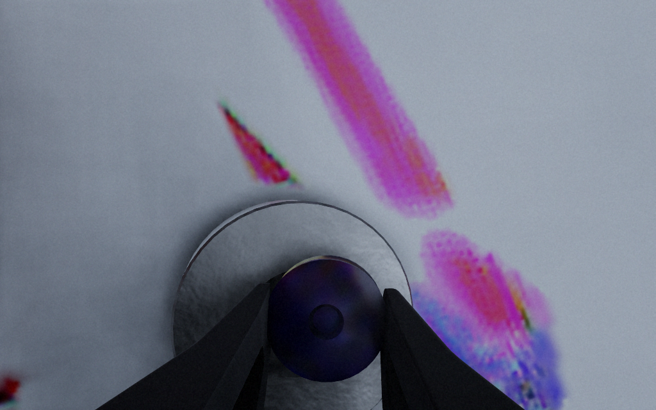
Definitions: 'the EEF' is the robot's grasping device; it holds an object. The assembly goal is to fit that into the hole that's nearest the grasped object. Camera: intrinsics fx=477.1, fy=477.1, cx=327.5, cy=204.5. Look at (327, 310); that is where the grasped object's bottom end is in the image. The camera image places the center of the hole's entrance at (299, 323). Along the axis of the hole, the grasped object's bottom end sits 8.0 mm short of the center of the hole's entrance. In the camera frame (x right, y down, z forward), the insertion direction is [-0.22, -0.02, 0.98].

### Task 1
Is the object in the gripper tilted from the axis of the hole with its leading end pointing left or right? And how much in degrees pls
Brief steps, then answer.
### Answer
Leading end at (327, 310)
10 mm back along its center line: (326, 320)
If it were straight, that would be at (336, 321)
The difference has a component of 10.3 px left
At about 4.31 px/mm, that's 10.3 / 4.31 = 2.4 mm
Its tail end leans asin(2.4 / 10) = 14° that way, so its leading end points right
So: right, 14°
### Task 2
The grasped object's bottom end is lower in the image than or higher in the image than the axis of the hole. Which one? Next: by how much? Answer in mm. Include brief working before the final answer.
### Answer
Leading end at (327, 310), hole at (299, 323)
Gap along the axis ≈ 8.0 mm
Pushed straight in, it lands at (320, 303)
Its miss has a component of 19.2 px toward the top of the picture
Scale that way ≈ 3.79 px/mm
Offset = 19.2 / 3.79 = 5.1 mm
So: higher, 5.1 mm
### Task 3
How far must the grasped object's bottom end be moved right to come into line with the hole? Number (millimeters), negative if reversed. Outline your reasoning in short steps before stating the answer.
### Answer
Leading end at (327, 310), hole at (299, 323)
Gap along the axis ≈ 8.0 mm
Pushed straight in, it lands at (320, 303)
Its miss has a component of 21.2 px right
Scale that way ≈ 3.75 px/mm
Offset = 21.2 / 3.75 = 5.7 mm
So: -5.7
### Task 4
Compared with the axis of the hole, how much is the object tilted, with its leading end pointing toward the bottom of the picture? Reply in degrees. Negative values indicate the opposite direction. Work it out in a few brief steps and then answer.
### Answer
Leading end at (327, 310)
10 mm back along its center line: (326, 320)
If it were straight, that would be at (336, 321)
The difference has a component of 0.9 px toward the top of the picture
At about 4.39 px/mm, that's 0.9 / 4.39 = 0.2 mm
Its tail end leans asin(0.2 / 10) = 1° that way, so its leading end points toward the bottom of the picture
So: 1
